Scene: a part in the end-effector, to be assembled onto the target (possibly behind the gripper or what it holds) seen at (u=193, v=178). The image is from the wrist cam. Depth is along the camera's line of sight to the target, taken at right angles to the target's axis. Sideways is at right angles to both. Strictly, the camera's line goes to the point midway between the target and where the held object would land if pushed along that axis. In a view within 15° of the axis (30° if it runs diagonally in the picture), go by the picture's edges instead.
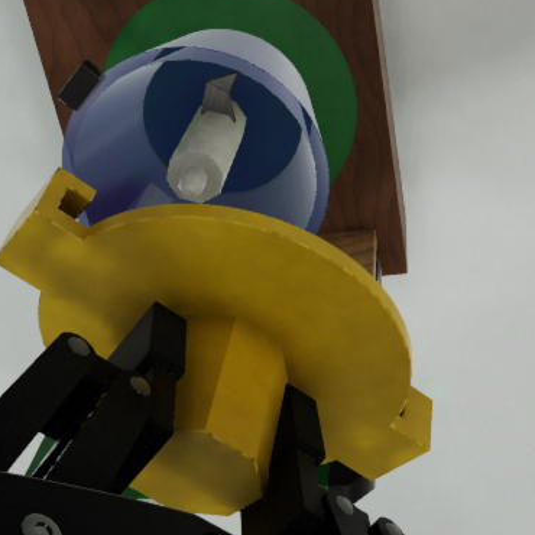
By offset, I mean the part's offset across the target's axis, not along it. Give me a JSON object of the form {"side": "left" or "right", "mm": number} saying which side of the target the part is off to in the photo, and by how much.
{"side": "right", "mm": 18.5}
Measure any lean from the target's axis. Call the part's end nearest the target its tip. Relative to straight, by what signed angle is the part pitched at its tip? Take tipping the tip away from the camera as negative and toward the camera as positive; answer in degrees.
+15°
